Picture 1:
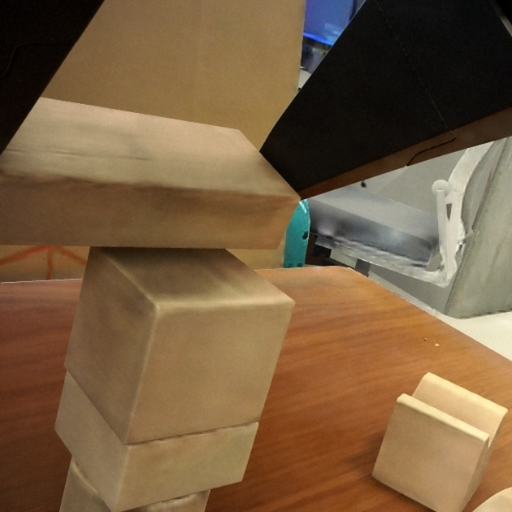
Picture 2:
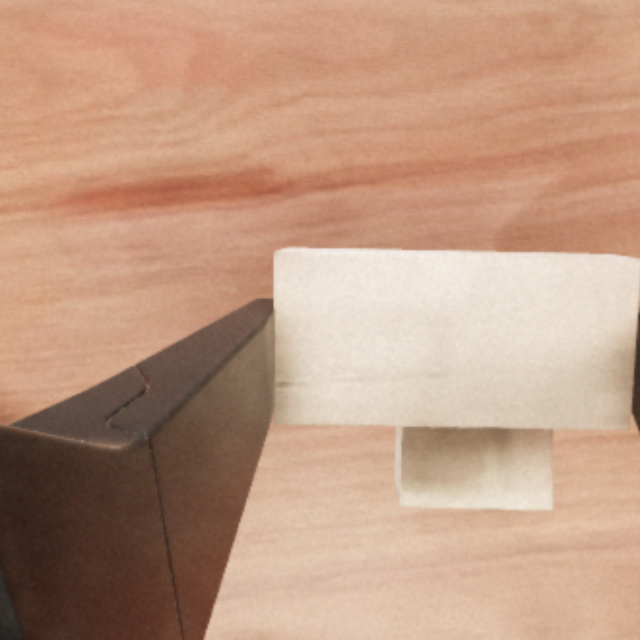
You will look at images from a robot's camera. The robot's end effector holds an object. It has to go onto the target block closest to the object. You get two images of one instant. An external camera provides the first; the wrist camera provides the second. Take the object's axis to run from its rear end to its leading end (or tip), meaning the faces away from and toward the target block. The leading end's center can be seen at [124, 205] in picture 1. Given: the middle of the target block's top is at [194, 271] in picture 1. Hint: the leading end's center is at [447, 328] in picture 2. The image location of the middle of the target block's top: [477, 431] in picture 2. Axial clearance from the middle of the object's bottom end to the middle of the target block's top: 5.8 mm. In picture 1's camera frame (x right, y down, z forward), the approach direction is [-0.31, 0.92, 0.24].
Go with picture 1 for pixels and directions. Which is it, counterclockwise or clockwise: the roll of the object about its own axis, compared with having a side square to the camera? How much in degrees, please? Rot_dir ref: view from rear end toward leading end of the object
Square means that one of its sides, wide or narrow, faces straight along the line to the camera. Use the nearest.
Counterclockwise, 31°
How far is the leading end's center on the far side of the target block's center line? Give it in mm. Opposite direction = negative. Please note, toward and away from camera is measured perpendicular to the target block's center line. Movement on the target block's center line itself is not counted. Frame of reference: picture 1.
13.2
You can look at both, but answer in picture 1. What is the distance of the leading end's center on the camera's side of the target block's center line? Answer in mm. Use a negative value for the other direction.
-13.2
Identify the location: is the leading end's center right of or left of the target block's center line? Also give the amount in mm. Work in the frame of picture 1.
Left, 15.9 mm
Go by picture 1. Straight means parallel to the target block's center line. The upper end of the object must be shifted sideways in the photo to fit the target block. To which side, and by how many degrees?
Left, 7°
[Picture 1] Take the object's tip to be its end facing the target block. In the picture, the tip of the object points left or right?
left
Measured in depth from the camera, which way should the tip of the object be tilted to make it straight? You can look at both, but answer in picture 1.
Toward the camera
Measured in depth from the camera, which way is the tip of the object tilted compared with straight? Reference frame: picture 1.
Away from the camera
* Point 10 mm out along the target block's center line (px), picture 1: [206, 224]
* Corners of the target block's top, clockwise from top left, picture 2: [400, 353], [554, 356], [556, 512], [398, 510]
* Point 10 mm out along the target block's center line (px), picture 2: [486, 437]
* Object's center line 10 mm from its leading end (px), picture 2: [453, 338]
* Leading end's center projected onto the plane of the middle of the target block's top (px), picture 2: [443, 330]
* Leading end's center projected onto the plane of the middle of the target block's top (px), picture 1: [118, 232]
